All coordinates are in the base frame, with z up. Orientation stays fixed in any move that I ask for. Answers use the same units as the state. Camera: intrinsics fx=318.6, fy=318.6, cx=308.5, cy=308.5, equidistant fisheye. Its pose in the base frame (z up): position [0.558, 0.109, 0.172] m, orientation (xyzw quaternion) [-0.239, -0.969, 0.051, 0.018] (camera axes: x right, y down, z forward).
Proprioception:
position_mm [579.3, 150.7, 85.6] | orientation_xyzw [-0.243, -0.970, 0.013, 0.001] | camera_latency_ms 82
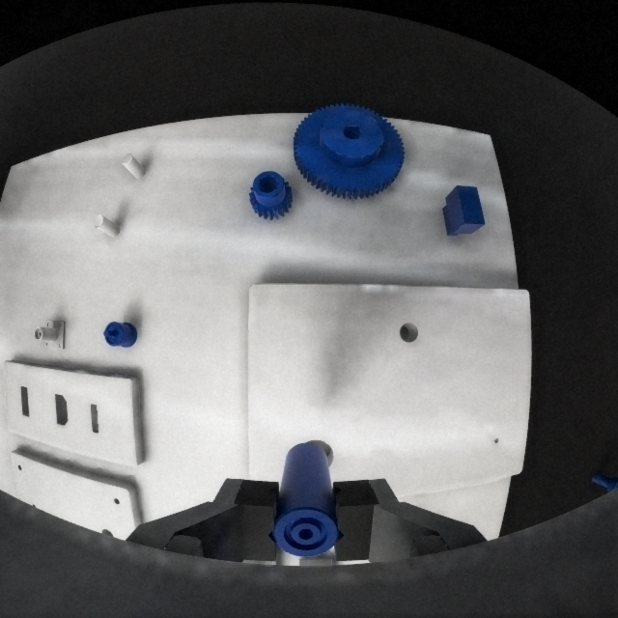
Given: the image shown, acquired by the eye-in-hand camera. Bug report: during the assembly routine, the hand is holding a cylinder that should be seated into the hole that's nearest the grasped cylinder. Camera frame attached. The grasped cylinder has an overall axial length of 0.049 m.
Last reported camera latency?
82 ms
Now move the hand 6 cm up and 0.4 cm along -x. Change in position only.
[-4.0, 0.0, 60.0]
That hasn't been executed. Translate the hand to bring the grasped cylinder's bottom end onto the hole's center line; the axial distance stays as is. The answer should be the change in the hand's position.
[-0.1, 8.9, 0.0]
